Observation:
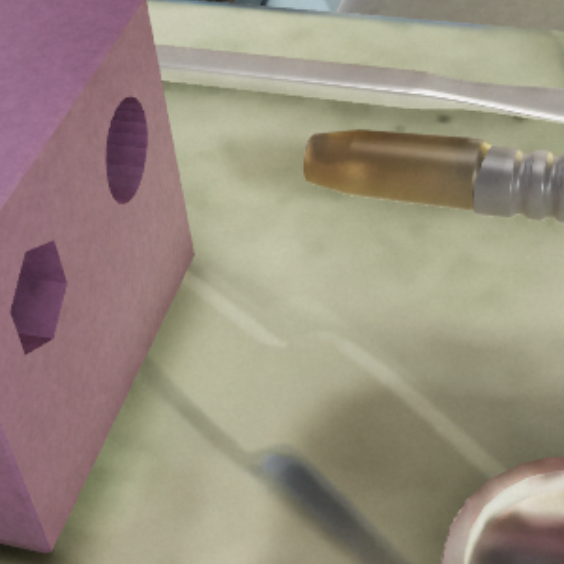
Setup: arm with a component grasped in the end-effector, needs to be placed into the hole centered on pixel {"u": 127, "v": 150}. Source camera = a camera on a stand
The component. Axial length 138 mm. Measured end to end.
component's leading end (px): [308, 158]
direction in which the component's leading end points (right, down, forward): [-0.94, -0.12, 0.31]
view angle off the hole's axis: 67°
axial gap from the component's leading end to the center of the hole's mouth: 18.4 mm
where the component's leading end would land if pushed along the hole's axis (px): [162, 144]
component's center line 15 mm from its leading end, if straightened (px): [437, 170]

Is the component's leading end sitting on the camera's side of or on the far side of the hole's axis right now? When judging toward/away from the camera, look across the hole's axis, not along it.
far side

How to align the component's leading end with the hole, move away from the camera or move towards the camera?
towards

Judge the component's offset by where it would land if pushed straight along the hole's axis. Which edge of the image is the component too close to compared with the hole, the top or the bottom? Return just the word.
top
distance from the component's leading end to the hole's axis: 10.5 mm
